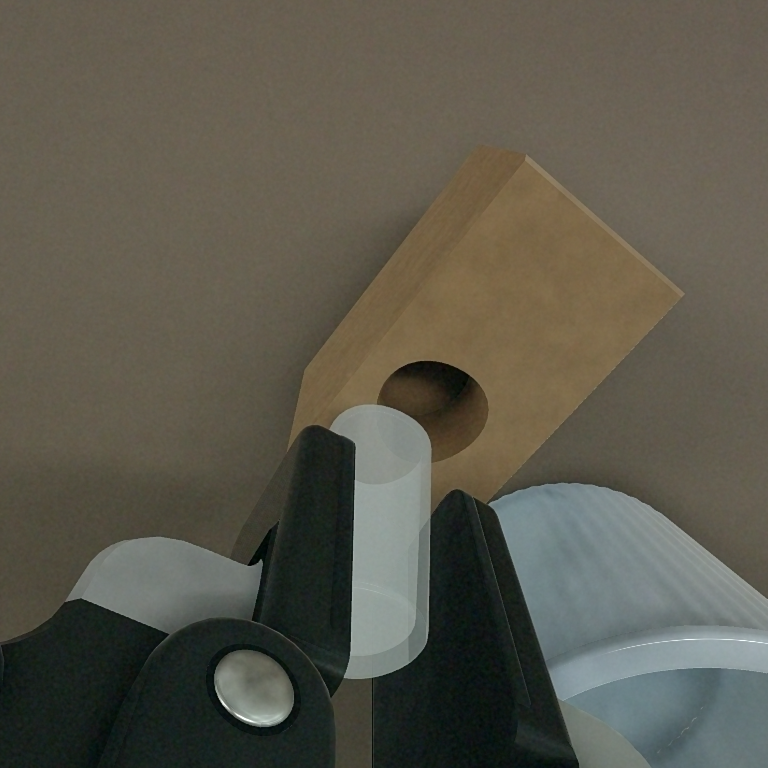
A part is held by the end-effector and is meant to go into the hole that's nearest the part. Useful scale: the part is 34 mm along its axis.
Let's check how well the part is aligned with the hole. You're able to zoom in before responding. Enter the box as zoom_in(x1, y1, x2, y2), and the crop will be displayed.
zoom_in(180, 230, 650, 700)
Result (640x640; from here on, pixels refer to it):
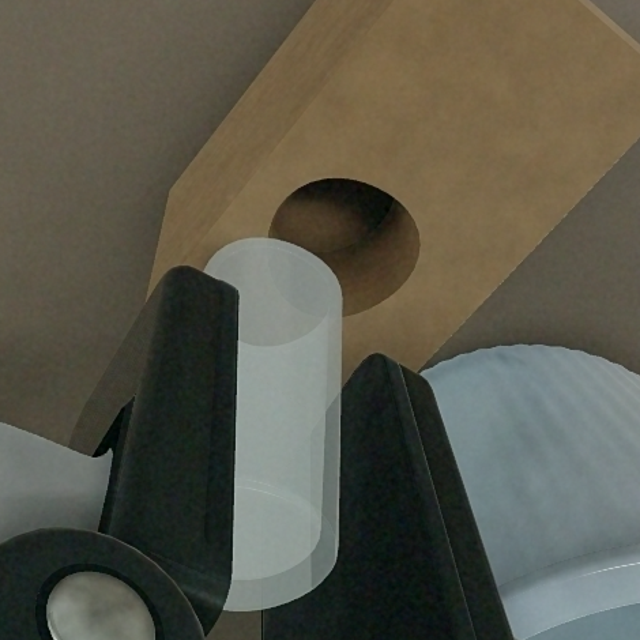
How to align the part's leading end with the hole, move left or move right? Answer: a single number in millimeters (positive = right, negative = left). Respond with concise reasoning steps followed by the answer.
Leading end at [268, 297], hole at [341, 249]
Gap along the axis ≈ 4.3 mm
Pushed straight in, it lands at [267, 280]
Its miss has a component of 77.0 px left
Scale that way ≈ 8.7 px/mm
Offset = 77.0 / 8.7 = 8.9 mm
Final answer: +8.9
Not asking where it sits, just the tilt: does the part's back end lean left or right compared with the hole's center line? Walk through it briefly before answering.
Leading end at [268, 297]
30 mm back along its center line: [245, 509]
If it were straight, that would be at [278, 476]
The difference has a component of 38.7 px left
At about 12.45 px/mm, that's 38.7 / 12.45 = 3.1 mm
Its back end leans asin(3.1 / 30) = 6° that way, so its leading end points right
Final answer: Left
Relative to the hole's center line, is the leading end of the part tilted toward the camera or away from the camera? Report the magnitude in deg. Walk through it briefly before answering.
Leading end at [268, 297]
30 mm back along its center line: [245, 509]
If it were straight, that would be at [278, 476]
The difference has a component of 30.1 px away from the camera
At about 10.02 px/mm, that's 30.1 / 10.02 = 3.0 mm
Its back end leans asin(3.0 / 30) = 6° that way, so its leading end points toward the camera
Final answer: Toward, 6 degrees
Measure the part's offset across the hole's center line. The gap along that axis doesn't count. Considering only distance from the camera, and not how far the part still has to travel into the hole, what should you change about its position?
Move it closer to the camera
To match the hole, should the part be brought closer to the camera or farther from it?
Closer
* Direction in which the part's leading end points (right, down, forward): [0.05, -0.48, 0.87]
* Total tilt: 8 degrees
